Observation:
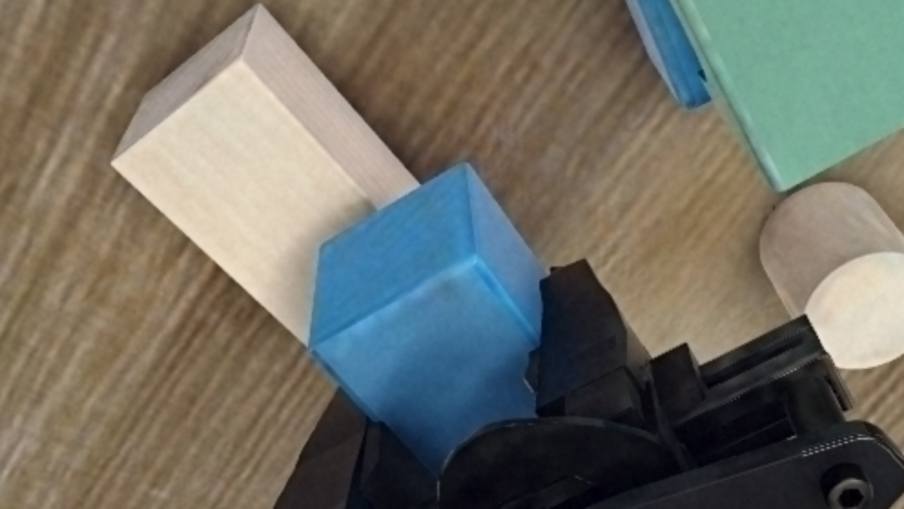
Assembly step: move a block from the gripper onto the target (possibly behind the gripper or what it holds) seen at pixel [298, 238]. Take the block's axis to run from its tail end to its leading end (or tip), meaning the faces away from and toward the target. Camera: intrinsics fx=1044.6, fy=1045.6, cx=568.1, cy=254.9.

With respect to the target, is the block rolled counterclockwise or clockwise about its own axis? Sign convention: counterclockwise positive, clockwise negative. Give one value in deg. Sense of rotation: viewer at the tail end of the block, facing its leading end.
-5

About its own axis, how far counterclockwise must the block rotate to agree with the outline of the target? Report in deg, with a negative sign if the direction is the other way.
5
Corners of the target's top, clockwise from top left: x=102, y=161, x=241, y=57, x=469, y=304, x=344, y=385

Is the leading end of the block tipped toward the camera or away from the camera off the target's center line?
Toward

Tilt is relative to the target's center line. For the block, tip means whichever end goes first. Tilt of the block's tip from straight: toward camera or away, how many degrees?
Toward, 2°

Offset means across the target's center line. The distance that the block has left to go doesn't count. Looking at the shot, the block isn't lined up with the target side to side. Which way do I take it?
Left
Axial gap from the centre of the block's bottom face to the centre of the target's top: 10.6 mm
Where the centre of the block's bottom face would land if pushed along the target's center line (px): x=484, y=293
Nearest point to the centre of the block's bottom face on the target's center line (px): x=293, y=269
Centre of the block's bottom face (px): x=488, y=326
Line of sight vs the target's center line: 31 degrees

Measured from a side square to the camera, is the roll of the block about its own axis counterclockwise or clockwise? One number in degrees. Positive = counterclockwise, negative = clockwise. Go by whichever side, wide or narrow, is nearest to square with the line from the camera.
27

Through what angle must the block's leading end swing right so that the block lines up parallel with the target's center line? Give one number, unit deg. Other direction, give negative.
-1

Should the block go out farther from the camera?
No

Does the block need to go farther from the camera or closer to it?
Closer to the camera, by 11.6 mm.
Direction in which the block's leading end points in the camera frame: [-0.12, -0.55, 0.83]
